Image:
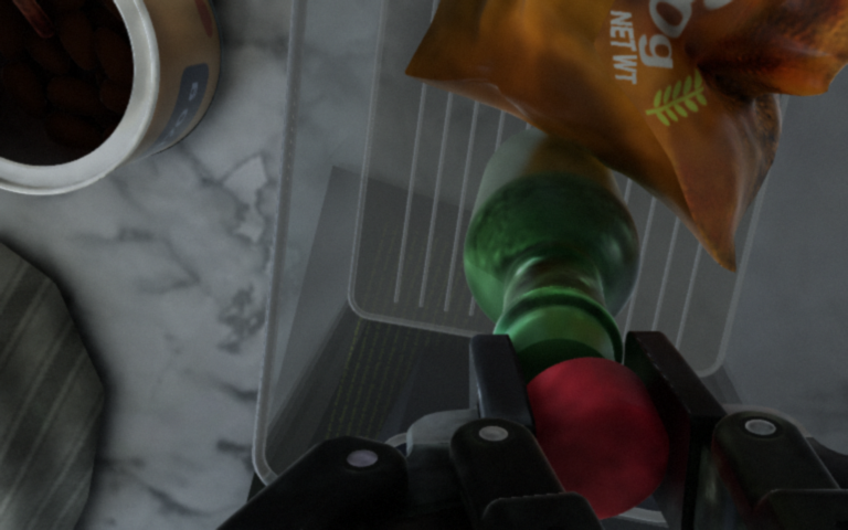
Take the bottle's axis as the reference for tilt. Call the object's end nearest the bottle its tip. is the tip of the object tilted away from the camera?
no

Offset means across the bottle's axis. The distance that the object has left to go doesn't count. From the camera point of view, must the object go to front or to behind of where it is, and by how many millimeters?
To front, 2.1 mm

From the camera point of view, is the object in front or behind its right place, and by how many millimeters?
Behind, 2.1 mm

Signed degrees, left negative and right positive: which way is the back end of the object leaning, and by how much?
+9°

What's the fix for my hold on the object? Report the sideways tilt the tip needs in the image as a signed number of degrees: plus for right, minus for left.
9°

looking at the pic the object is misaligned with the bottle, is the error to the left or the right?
to the right
